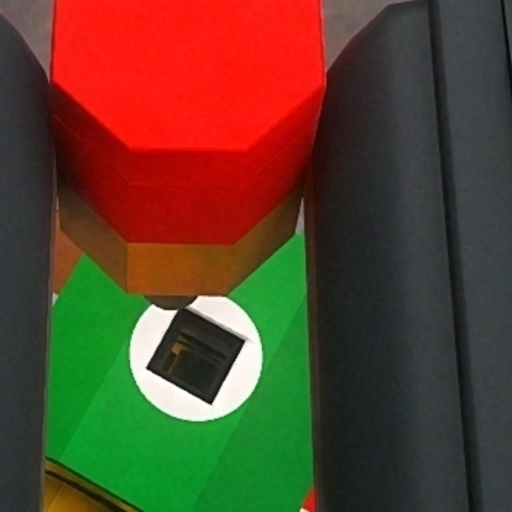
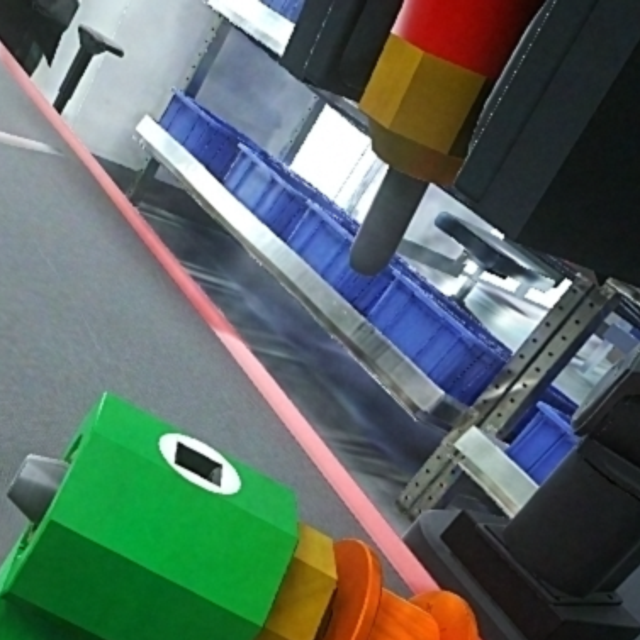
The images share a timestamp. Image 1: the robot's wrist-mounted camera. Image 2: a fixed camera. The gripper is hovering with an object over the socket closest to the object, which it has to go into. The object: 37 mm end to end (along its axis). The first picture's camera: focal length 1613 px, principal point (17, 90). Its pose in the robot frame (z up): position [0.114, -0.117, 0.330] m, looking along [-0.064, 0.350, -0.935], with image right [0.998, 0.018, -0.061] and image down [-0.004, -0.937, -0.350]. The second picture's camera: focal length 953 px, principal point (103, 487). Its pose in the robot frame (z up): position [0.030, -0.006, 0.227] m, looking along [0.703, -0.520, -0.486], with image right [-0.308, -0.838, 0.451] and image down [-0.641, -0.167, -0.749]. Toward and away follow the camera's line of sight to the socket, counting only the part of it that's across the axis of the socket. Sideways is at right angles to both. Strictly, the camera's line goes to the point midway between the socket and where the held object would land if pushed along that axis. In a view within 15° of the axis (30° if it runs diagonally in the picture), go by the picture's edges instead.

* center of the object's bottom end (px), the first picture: (170, 290)
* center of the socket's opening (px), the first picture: (196, 354)
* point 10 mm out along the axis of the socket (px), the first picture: (200, 332)
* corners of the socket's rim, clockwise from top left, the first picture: (182, 308), (242, 341), (209, 400), (149, 366)
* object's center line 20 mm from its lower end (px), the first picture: (178, 169)
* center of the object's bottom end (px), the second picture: (361, 271)
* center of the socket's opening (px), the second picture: (199, 463)
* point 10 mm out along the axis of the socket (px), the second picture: (237, 406)
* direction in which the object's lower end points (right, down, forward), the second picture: [-0.29, 0.77, 0.57]
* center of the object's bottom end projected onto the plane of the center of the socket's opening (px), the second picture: (219, 481)
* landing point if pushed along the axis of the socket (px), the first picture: (160, 371)
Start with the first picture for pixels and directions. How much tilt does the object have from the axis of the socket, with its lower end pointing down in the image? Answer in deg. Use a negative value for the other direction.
11
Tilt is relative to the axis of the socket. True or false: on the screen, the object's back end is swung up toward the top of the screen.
True
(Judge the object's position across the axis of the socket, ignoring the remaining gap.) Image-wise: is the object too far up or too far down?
Too far down
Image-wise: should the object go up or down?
Up
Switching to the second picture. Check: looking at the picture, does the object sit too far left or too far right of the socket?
Too far right
